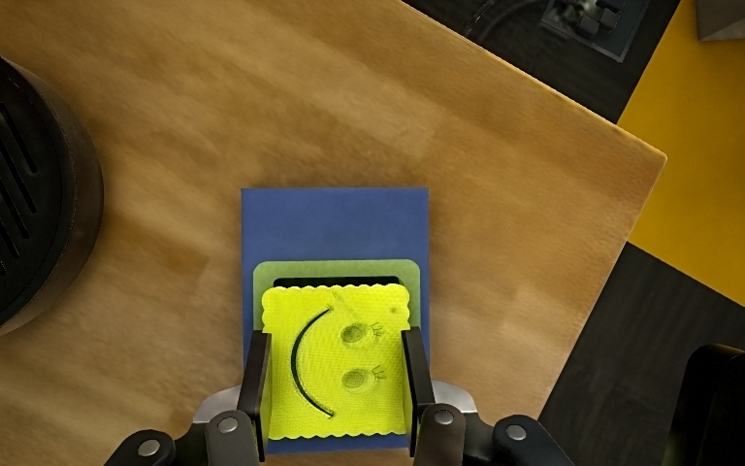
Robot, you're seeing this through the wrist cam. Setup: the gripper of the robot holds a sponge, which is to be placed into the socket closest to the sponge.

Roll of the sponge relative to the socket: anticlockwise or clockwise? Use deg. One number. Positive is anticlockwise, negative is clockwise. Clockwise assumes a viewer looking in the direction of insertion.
+1
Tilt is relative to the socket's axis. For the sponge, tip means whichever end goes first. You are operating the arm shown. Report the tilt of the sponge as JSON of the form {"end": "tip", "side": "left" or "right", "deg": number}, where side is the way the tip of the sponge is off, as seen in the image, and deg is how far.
{"end": "tip", "side": "right", "deg": 2}
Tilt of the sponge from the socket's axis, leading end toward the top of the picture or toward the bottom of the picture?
down
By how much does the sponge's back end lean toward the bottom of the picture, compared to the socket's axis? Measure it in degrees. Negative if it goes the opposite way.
-5
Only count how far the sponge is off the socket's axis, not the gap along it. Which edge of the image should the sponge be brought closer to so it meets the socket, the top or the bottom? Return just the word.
top
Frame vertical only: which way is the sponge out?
Toward the bottom
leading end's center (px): (337, 351)
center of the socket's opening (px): (338, 343)
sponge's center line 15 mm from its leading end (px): (337, 358)
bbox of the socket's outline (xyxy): [269, 275, 405, 413]
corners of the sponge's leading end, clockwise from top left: (269, 286), (402, 282), (406, 417), (271, 422)
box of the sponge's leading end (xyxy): [269, 282, 406, 422]
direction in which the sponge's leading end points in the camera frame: [-0.06, 0.07, 1.00]
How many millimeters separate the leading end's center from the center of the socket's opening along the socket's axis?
Unclear when looking along the axis: roughly 0 to 13 mm. A look from the side would help.
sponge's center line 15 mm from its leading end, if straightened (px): (338, 361)
